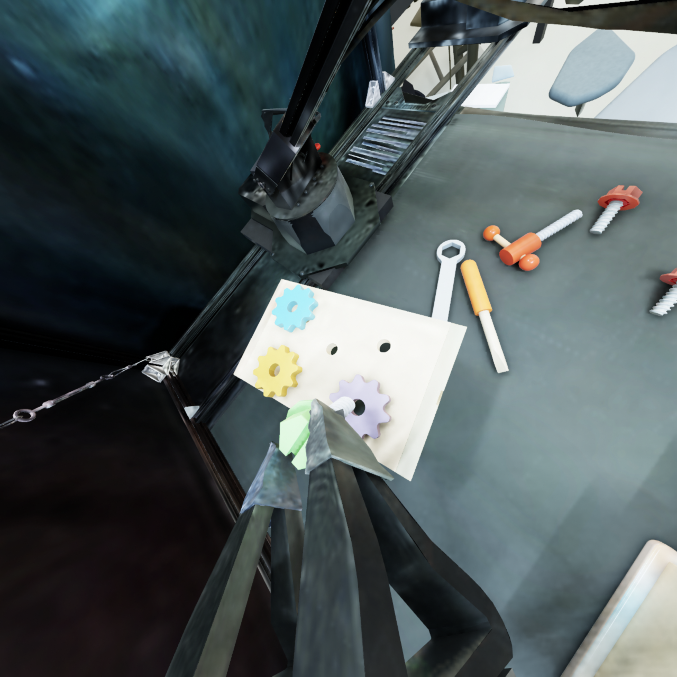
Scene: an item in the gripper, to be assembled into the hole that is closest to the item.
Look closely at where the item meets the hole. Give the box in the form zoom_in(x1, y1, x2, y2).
zoom_in(290, 340, 390, 440)
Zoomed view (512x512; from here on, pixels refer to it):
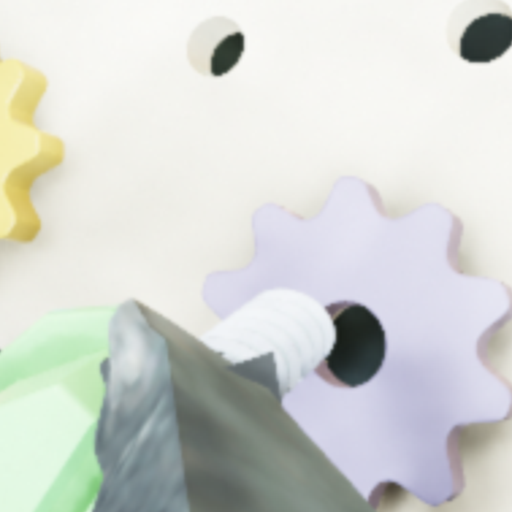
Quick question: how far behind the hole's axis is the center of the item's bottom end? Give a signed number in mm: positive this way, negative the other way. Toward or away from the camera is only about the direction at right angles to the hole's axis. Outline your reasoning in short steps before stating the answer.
Leading end at [299, 324], hole at [345, 344]
Gap along the axis ≈ 28.7 mm
Pushed straight in, it lands at [359, 333]
Its miss has a component of 13.0 px toward the viewer
Scale that way ≈ 6.0 px/mm
Offset = 13.0 / 6.0 = 2.2 mm
Answer: -2.2
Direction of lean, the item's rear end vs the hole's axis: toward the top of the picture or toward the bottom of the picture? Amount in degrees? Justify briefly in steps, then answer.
Leading end at [299, 324]
50 mm back along its center line: [108, 484]
If it were straight, that would be at [132, 300]
The difference has a component of 187.9 px toward the bottom of the picture
At about 10.55 px/mm, that's 187.9 / 10.55 = 17.8 mm
Its rear end leans asin(17.8 / 50) = 21° that way, so its leading end points toward the top of the picture
Answer: 21° down
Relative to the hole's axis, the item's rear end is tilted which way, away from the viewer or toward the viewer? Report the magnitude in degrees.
2° away
